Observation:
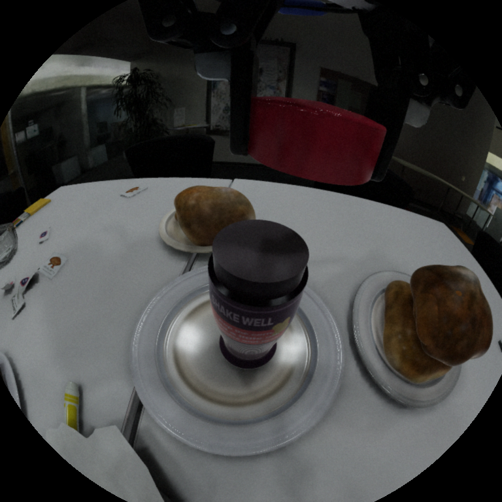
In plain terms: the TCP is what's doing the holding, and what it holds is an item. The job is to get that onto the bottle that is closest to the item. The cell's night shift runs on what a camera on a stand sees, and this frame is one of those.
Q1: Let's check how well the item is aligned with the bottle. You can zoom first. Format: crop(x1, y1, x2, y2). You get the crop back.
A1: crop(160, 70, 430, 340)
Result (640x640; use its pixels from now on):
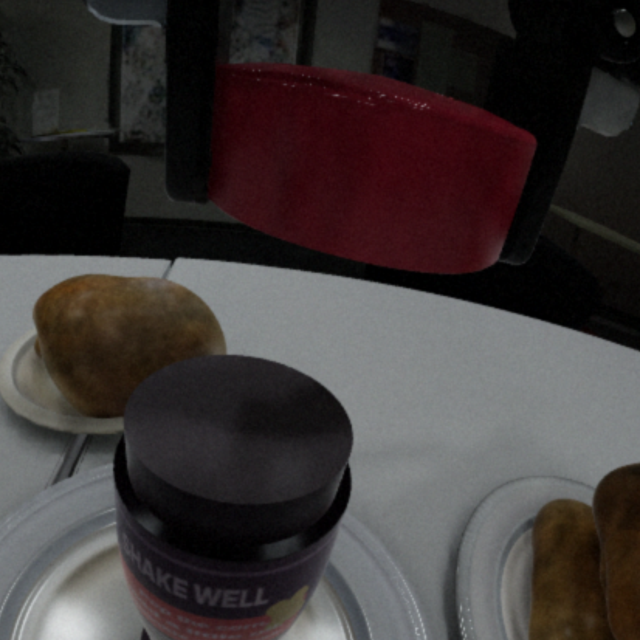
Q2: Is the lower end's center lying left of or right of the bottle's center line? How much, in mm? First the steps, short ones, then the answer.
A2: Lower end at (355, 201), bottle at (240, 414)
Gap along the axis ≈ 38.3 mm
Pushed straight on, it lands at (316, 388)
Its miss has a component of 70.5 px right
Scale that way ≈ 5.2 px/mm
Offset = 70.5 / 5.2 = 13.6 mm
Final answer: Right, 13.6 mm
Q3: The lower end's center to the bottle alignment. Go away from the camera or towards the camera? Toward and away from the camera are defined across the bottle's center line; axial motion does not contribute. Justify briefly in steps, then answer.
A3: Lower end at (355, 201), bottle at (240, 414)
Gap along the axis ≈ 38.3 mm
Pushed straight on, it lands at (316, 388)
Its miss has a component of 40.3 px away from the camera
Scale that way ≈ 3.04 px/mm
Offset = 40.3 / 3.04 = 13.3 mm
Final answer: Towards
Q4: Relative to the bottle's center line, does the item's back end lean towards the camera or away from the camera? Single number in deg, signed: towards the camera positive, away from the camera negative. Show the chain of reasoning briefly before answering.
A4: Lower end at (355, 201)
20 mm back along its center line: (376, 86)
If it were straight, that would be at (374, 86)
The difference has a component of 1.9 px towards the camera
At about 0.76 px/mm, that's 1.9 / 0.76 = 2.5 mm
Its back end leans asin(2.5 / 20) = 7° that way, so its lower end points away from the camera
Final answer: 7
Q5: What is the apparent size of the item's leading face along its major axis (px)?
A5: 302 px
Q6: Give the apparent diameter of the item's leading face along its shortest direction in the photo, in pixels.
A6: 90 px
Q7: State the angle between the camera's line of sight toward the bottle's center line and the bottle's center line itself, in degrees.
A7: 52°
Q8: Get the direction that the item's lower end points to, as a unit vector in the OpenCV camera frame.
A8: [-0.04, 0.67, 0.74]
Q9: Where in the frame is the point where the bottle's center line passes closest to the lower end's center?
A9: (264, 201)
